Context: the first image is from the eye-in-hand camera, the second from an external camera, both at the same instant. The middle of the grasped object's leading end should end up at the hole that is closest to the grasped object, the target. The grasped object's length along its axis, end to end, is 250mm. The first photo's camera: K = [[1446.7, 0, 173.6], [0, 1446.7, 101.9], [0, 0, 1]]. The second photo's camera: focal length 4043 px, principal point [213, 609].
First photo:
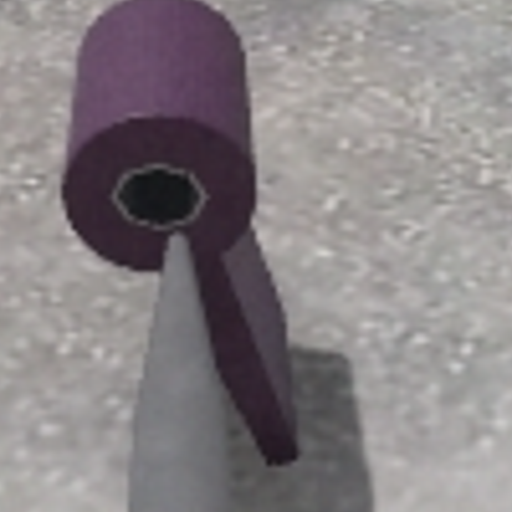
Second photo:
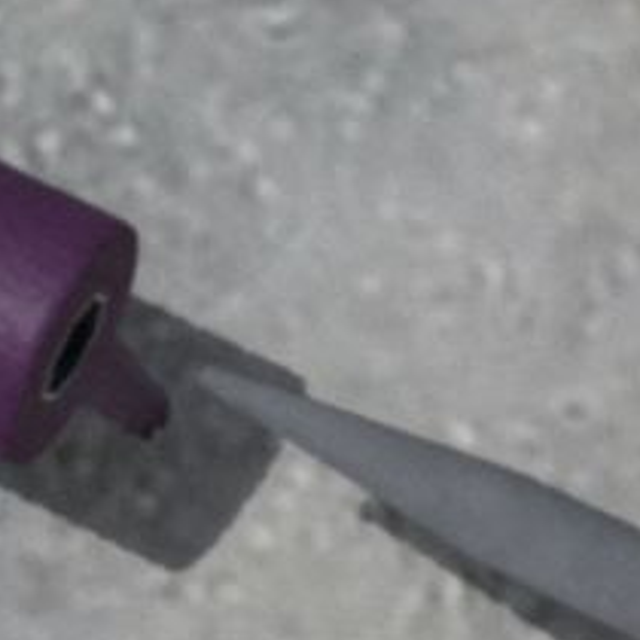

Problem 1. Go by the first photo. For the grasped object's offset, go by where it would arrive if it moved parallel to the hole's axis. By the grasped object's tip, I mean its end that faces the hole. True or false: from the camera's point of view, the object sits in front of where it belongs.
True

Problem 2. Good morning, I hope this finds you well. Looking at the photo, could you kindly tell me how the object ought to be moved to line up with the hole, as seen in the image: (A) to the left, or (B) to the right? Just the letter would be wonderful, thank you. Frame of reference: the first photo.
A

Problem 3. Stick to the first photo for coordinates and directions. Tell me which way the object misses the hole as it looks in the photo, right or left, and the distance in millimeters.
Right, 2 millimeters

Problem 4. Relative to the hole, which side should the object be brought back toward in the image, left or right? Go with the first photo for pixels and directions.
Left
